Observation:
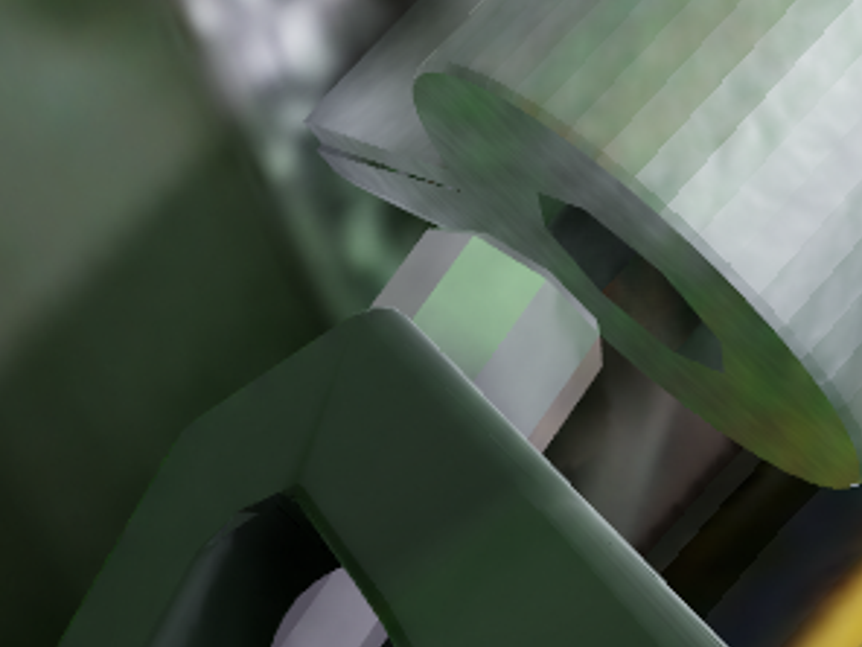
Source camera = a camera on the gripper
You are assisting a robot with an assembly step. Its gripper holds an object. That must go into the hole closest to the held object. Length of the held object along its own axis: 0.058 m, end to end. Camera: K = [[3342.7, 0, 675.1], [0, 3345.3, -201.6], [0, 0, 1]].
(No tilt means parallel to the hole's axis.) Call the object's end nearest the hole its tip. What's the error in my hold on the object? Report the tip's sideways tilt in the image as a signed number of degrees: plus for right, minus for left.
-7°
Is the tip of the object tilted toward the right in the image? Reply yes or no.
no
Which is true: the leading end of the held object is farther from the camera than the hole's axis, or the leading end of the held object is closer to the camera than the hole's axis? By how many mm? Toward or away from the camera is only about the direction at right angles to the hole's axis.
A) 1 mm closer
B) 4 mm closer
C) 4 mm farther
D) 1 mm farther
B
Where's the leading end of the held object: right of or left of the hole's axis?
left
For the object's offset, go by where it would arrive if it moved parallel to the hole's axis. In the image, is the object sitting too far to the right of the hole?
No
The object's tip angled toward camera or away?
away
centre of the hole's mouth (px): (630, 283)
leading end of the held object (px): (522, 288)
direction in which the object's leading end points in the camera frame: [0.54, -0.72, 0.43]
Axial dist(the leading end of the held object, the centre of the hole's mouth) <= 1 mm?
no
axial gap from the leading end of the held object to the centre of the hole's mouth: 5 mm
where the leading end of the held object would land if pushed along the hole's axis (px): (585, 219)
